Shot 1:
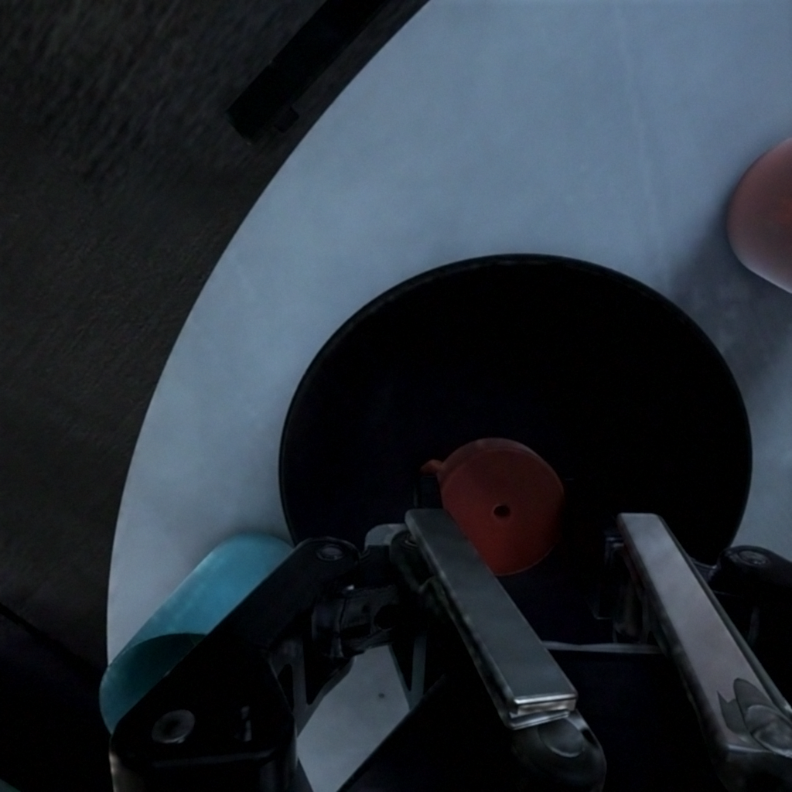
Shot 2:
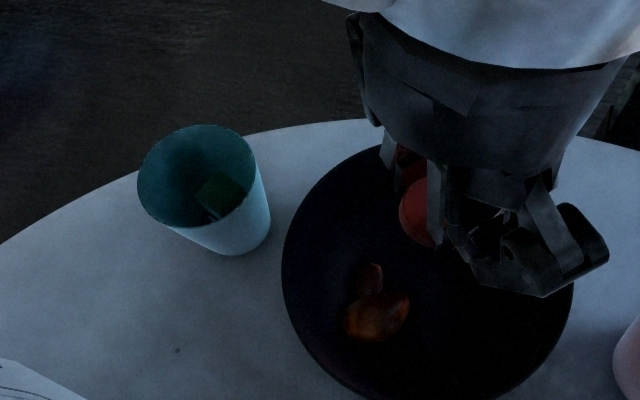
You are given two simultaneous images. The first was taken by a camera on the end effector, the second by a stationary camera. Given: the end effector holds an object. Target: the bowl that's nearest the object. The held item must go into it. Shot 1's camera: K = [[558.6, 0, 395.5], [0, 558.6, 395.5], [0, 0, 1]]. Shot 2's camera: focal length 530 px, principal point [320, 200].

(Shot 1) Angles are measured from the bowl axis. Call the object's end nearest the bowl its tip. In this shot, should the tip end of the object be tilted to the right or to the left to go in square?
It should be tilted to the right.
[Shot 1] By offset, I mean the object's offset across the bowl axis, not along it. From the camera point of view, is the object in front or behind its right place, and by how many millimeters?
In front, 16.0 mm
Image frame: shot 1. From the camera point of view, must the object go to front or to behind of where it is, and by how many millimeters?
To behind, 16.0 mm
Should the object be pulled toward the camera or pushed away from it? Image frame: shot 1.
pushed
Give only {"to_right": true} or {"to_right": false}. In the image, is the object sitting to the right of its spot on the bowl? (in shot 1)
{"to_right": false}
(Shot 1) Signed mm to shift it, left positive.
-5.0 mm
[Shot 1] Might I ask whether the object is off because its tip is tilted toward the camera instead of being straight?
No
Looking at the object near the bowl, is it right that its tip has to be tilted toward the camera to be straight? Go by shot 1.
Yes
